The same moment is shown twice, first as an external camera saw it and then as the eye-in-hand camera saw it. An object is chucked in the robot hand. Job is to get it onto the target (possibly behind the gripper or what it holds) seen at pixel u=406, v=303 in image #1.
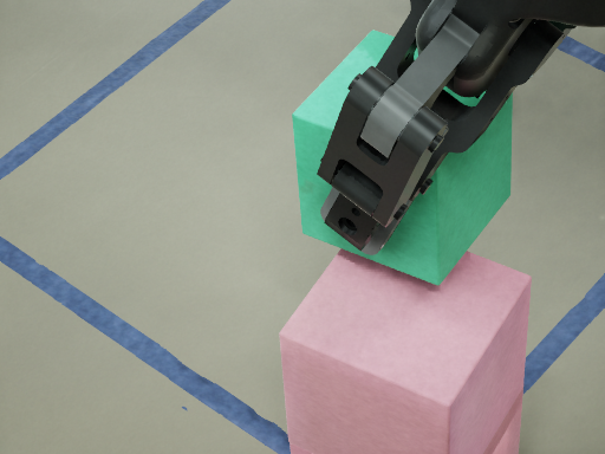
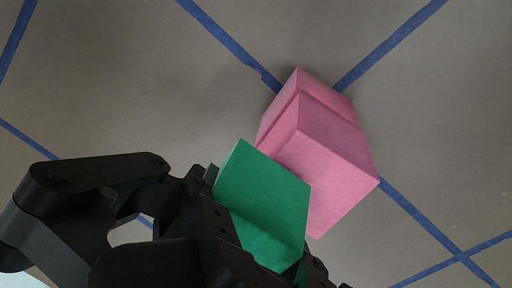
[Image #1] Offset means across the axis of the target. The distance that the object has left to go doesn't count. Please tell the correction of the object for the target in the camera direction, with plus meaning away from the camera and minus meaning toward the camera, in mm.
-32.4 mm
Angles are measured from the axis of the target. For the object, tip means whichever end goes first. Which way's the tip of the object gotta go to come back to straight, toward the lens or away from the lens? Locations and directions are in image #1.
Away
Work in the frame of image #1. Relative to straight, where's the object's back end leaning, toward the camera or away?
It's leaning away from the camera.
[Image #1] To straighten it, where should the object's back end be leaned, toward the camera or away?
It should be leaned toward the camera.
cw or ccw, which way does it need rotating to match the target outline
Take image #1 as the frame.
ccw
